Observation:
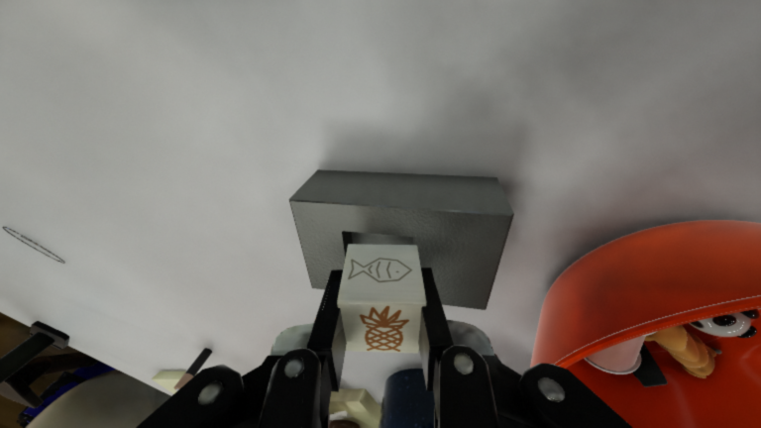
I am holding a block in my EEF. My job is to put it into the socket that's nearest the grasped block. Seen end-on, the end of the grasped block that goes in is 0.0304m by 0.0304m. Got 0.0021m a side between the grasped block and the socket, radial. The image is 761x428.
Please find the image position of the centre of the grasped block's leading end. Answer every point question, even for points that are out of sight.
(382, 269)

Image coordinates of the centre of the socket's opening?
(378, 261)

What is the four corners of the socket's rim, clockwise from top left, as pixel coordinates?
(341, 230), (413, 237), (411, 288), (348, 281)

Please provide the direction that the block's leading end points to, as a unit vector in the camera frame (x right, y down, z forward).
[0.01, -0.54, 0.84]

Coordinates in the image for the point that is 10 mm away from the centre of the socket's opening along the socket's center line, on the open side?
(374, 275)

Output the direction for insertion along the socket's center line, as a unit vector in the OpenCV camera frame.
[0.18, -0.54, 0.82]

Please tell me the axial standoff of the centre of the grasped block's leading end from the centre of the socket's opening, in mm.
9.4 mm

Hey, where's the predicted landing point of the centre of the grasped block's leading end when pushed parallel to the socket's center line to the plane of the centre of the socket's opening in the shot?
(385, 255)

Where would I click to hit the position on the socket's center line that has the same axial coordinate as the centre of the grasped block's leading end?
(374, 274)

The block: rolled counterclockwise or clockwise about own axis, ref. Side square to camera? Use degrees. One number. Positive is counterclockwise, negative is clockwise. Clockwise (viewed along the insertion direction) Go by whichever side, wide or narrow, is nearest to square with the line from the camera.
0

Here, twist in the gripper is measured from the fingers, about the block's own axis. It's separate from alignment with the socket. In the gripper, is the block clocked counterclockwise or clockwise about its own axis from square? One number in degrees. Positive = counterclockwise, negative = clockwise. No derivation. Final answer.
-1

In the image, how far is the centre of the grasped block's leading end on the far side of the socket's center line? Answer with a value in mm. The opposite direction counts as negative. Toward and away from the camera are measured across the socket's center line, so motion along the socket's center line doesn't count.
-5.0

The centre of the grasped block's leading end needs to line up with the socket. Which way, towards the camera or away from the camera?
Away

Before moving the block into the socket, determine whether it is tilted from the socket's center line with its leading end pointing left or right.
Left

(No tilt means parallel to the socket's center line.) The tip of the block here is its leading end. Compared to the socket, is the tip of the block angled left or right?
Left.

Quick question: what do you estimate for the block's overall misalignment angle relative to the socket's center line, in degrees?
10 degrees
